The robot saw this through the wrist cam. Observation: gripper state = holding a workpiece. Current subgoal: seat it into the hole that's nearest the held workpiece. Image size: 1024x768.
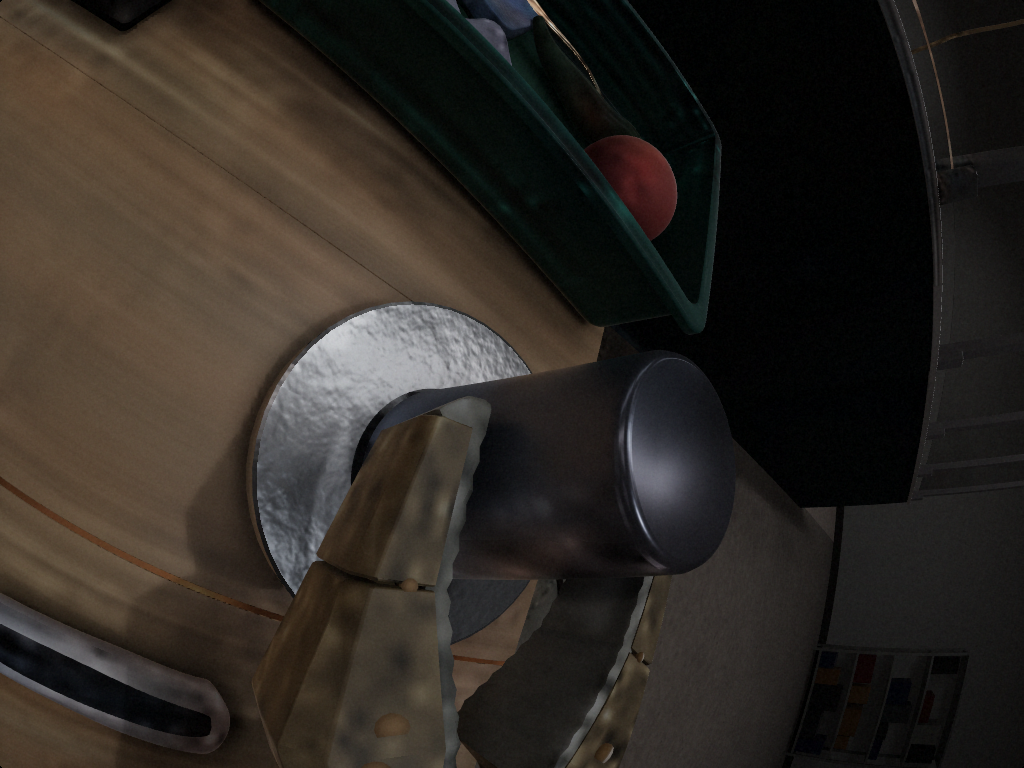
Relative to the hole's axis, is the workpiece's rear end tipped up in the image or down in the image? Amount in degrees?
5 degrees up
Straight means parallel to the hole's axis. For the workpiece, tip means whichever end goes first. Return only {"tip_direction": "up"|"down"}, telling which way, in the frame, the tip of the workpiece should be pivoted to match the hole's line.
{"tip_direction": "up"}
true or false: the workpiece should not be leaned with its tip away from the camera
true
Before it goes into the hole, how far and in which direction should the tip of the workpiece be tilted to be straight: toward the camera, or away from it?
5° toward the camera
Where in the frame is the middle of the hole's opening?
(438, 481)
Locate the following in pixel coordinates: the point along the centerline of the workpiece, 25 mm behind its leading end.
(488, 481)
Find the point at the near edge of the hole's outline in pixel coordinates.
(351, 468)
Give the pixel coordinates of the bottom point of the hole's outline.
(428, 571)
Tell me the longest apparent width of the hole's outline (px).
183
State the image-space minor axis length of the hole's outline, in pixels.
156
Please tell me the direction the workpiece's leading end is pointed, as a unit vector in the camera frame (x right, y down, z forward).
[-0.60, 0.22, 0.77]
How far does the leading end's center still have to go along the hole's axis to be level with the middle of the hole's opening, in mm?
11 mm
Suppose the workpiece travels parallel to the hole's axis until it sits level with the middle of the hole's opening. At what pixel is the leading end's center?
(437, 481)
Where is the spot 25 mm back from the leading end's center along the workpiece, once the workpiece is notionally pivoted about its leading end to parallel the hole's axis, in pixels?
(493, 488)
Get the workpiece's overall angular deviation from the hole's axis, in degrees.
8
